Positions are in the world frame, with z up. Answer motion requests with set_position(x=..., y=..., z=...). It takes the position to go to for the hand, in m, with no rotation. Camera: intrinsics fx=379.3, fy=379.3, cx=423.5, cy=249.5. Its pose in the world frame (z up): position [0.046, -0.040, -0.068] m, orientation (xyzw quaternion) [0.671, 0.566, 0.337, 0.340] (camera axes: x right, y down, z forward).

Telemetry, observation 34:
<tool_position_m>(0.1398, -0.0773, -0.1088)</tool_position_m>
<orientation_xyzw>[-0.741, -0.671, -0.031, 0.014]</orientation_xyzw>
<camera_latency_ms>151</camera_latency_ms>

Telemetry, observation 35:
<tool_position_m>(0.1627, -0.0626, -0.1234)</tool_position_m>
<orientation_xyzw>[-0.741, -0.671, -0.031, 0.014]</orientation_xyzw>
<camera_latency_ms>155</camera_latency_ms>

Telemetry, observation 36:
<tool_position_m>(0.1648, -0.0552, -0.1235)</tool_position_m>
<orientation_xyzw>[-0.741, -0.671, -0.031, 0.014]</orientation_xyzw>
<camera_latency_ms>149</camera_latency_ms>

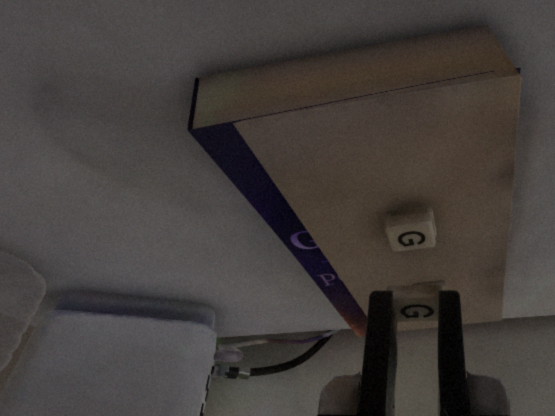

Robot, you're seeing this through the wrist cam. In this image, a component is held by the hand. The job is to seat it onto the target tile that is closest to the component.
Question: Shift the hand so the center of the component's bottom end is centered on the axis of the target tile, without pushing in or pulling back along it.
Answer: set_position(x=0.1746, y=-0.0569, z=-0.1235)

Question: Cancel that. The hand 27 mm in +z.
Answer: set_position(x=0.1648, y=-0.0552, z=-0.0965)

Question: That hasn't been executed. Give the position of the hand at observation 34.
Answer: (0.1398, -0.0773, -0.1088)

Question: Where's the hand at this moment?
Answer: (0.1648, -0.0552, -0.1235)
